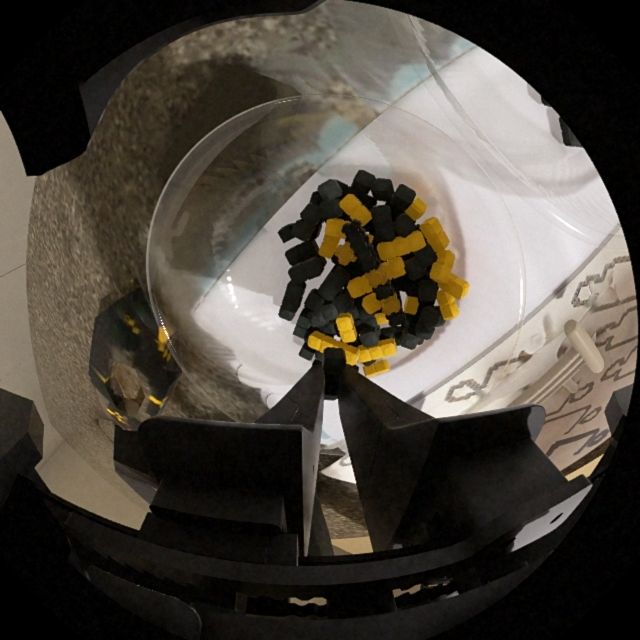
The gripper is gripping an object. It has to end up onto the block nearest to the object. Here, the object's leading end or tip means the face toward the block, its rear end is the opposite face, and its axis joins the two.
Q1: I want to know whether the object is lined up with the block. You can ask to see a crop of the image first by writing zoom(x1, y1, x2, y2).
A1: zoom(270, 290, 400, 420)
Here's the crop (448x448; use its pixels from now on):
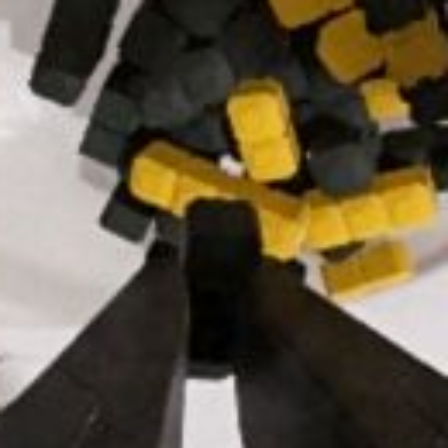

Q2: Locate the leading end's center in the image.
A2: (208, 275)

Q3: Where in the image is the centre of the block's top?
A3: (260, 141)

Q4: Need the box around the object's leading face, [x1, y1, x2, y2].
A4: [161, 195, 260, 345]

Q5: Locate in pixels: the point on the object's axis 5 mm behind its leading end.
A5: (211, 303)

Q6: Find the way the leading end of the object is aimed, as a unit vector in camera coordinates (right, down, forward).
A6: [-0.04, -0.51, 0.86]

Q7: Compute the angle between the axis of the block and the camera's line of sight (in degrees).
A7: 31

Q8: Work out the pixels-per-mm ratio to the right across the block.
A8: 6.8

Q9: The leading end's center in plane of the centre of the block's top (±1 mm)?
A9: No

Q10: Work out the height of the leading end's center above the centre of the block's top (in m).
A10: 0.0312

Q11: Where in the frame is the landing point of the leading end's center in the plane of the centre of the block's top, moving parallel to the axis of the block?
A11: (248, 144)

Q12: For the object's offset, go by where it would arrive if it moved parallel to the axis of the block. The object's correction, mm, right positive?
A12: 1.7 mm

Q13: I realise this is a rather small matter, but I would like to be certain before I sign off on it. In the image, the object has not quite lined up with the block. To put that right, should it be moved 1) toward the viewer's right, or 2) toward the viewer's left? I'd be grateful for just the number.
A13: 1

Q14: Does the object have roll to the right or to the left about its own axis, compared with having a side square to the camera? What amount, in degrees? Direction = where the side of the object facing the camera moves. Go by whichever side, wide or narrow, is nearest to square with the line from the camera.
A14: 13° right

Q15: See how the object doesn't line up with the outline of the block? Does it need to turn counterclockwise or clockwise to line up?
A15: counterclockwise

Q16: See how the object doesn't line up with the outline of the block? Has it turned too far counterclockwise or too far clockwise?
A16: clockwise

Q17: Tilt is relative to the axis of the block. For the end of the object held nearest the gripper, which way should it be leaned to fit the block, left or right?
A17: left

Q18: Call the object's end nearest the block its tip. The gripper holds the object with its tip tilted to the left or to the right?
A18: The tip is tilted to the left.

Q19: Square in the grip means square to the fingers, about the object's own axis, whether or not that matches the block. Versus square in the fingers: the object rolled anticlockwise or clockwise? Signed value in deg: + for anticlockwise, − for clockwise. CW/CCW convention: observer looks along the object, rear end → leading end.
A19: -5
